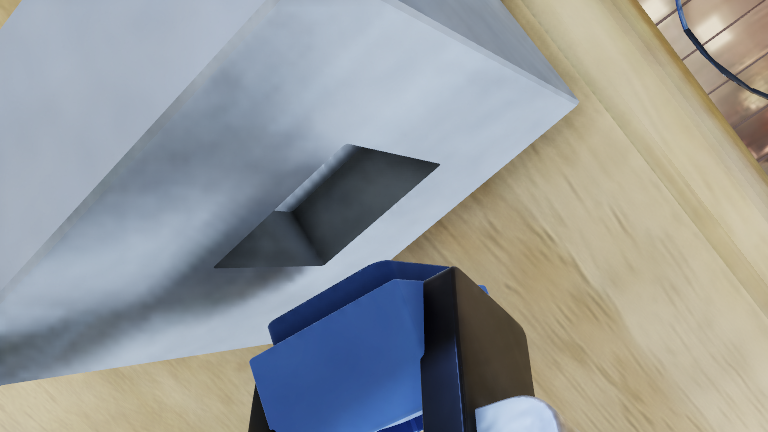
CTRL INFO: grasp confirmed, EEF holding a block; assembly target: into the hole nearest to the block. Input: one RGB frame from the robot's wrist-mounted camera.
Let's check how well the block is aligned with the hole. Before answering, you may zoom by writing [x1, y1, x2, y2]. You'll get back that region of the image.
[110, 22, 520, 432]
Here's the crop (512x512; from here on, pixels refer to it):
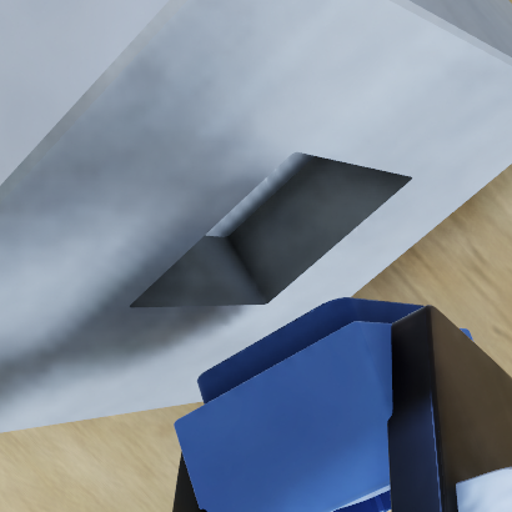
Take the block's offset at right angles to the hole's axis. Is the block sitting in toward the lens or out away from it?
out
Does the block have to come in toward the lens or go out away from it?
in
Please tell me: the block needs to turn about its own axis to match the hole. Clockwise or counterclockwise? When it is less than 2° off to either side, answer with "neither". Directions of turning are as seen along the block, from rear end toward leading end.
neither
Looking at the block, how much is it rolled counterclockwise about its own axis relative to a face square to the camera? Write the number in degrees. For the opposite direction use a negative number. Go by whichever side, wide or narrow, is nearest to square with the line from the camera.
31
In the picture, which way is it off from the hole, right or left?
left
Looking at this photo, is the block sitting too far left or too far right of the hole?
It's sitting too far left.
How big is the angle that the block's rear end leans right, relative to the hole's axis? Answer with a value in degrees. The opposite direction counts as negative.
-10
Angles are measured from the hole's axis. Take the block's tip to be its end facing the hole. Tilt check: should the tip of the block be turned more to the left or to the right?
left
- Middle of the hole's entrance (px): [278, 239]
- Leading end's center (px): [315, 341]
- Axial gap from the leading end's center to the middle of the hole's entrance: 14.6 mm
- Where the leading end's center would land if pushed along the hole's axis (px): [265, 258]
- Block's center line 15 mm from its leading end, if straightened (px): [370, 433]
